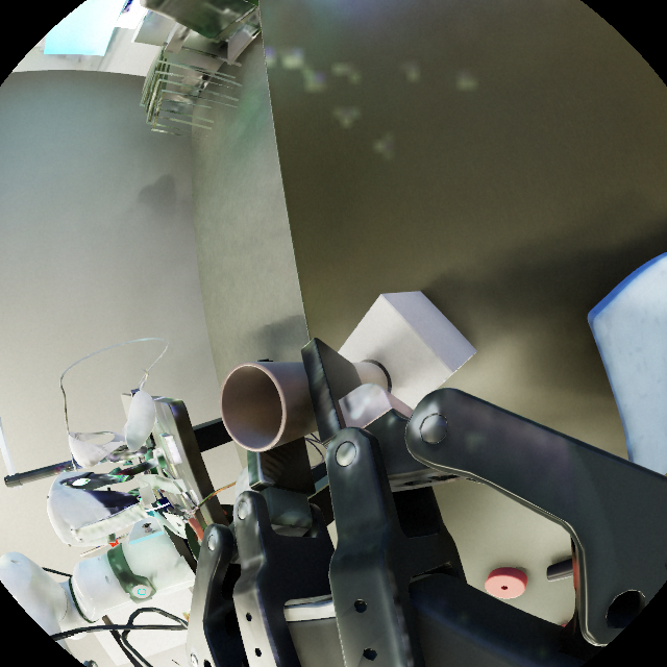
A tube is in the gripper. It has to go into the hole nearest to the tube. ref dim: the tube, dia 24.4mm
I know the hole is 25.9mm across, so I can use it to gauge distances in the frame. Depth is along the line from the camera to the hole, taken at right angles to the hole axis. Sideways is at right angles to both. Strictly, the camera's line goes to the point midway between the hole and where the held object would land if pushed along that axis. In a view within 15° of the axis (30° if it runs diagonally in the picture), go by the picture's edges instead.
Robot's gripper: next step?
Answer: Swing the tube's tail end 4.9 deg down in the image and 20.3 deg away from the camera, pivoting on its leading end. Then guide it straight in.
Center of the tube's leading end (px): [365, 384]
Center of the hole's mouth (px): [371, 382]
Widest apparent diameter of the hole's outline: 47 px
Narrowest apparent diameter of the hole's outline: 37 px
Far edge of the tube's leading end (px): [346, 393]
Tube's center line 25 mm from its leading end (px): [347, 389]
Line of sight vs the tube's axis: 20.4 deg
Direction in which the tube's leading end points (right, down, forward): [0.44, 0.09, 0.89]
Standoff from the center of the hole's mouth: 4.9 mm
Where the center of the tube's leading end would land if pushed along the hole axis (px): [371, 382]
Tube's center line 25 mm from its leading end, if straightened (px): [335, 400]
